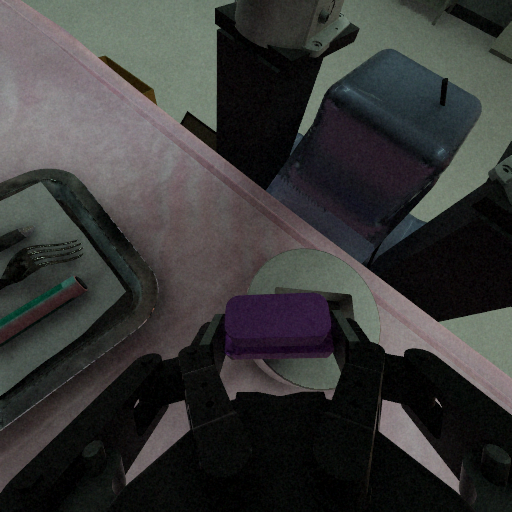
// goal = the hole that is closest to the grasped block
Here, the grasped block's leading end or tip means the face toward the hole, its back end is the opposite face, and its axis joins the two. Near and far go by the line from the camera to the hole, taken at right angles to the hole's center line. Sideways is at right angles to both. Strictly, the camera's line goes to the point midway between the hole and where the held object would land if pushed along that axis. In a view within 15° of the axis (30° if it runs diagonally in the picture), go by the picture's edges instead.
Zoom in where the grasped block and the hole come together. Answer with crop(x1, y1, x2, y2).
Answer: crop(140, 190, 410, 460)
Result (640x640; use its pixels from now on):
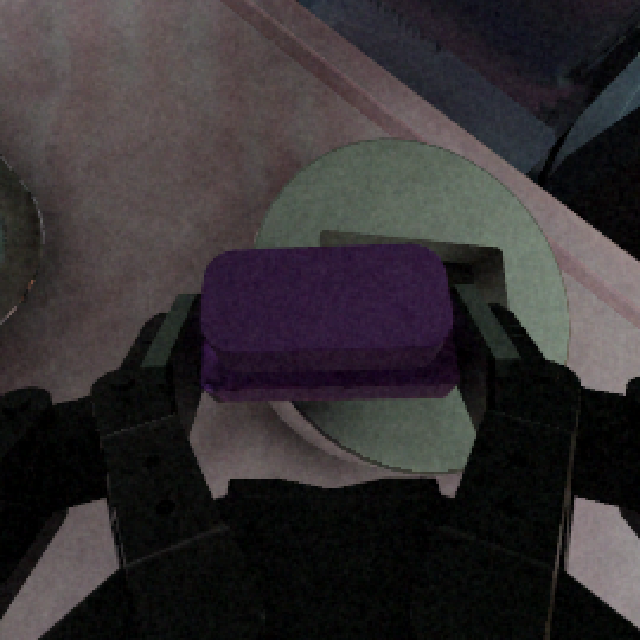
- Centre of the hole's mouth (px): [414, 286]
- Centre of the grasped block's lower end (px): [326, 340]

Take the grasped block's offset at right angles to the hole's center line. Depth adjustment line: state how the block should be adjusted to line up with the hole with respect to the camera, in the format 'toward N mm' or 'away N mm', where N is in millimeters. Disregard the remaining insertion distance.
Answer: away 39.5 mm
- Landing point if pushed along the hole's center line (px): [314, 347]

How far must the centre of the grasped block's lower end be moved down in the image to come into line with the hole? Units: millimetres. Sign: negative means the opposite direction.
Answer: -0.7
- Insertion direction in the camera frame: [-0.15, 0.41, 0.90]

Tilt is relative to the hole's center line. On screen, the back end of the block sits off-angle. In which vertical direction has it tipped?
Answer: Up

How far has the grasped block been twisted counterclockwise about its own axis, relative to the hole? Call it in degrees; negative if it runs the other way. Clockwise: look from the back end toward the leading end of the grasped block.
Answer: +3

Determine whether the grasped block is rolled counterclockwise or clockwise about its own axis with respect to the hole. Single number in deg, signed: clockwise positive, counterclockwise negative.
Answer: -3
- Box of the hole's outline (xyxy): [317, 229, 513, 346]
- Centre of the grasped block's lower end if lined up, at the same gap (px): [434, 275]
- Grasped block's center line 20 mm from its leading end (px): [324, 319]
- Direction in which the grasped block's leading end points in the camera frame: [0.09, 0.53, 0.84]
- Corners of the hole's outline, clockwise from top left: [319, 229], [501, 247], [513, 346], [317, 330]

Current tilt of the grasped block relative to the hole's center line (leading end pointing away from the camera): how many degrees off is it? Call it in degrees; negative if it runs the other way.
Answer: +8

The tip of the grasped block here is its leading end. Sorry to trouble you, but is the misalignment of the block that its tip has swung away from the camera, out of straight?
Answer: Yes
